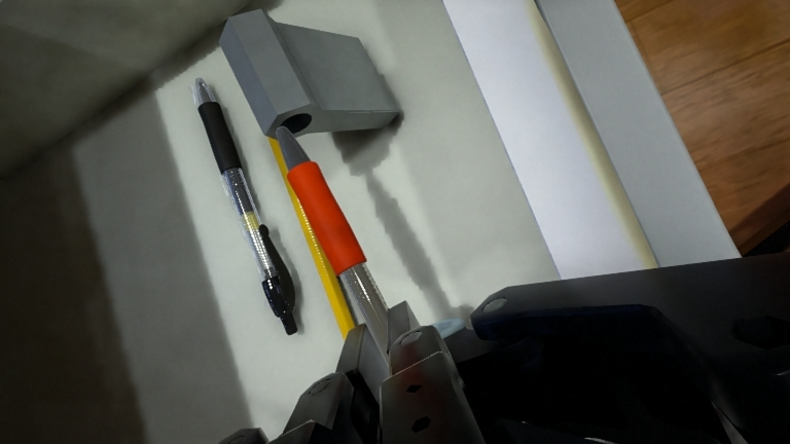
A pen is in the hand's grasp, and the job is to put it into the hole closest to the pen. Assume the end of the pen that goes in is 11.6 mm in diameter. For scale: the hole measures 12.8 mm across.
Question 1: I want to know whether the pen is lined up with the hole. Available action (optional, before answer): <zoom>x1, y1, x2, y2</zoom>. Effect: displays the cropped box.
<zoom>220, 80, 370, 230</zoom>
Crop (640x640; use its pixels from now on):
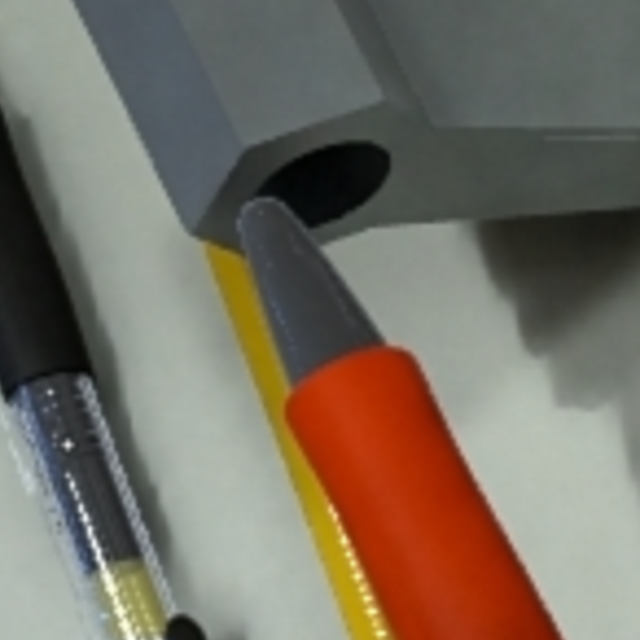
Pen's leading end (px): (259, 210)
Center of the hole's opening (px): (321, 188)
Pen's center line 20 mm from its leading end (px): (363, 414)
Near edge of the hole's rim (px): (305, 152)
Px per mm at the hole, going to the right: 11.9
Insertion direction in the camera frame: [-0.46, -0.87, 0.17]
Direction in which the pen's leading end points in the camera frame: [-0.47, -0.86, 0.19]
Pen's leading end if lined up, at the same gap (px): (325, 195)
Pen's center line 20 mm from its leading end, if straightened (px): (362, 416)
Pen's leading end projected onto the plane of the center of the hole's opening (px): (255, 202)

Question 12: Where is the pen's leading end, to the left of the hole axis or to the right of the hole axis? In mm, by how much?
Left, 5.4 mm

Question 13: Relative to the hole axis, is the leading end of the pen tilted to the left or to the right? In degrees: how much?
0°

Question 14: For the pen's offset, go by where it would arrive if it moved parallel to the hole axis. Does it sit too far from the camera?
No.

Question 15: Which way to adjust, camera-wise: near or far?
Far.
